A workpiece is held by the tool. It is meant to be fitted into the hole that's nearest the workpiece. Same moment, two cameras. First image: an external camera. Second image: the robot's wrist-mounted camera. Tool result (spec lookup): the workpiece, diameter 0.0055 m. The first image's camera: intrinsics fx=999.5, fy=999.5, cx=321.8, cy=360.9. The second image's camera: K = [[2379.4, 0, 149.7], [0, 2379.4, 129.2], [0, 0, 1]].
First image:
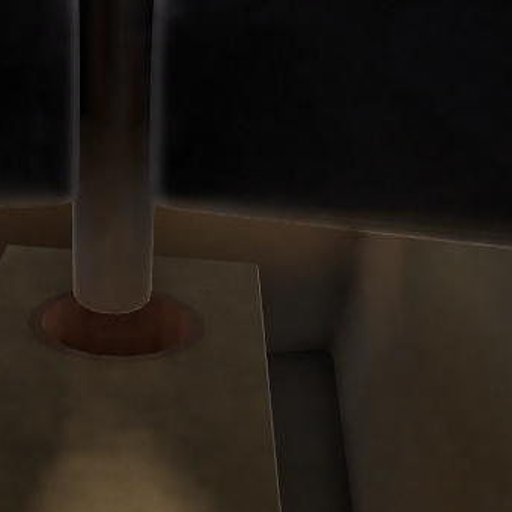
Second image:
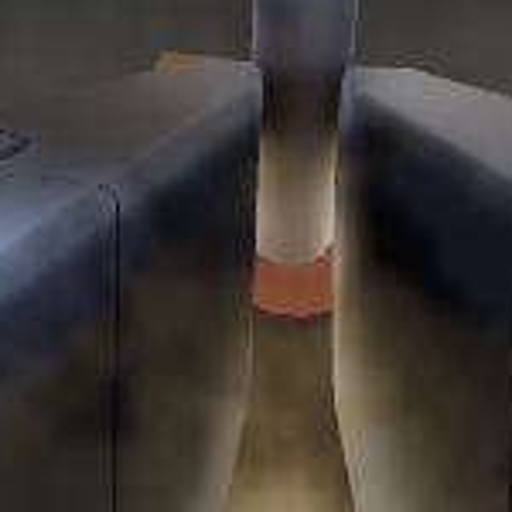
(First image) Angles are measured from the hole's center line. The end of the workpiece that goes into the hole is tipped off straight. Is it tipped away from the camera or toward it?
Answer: away
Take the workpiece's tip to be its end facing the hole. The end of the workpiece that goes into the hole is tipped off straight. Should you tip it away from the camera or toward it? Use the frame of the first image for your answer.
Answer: toward
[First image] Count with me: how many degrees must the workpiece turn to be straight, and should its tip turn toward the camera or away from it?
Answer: 2.6 degrees, toward the camera.
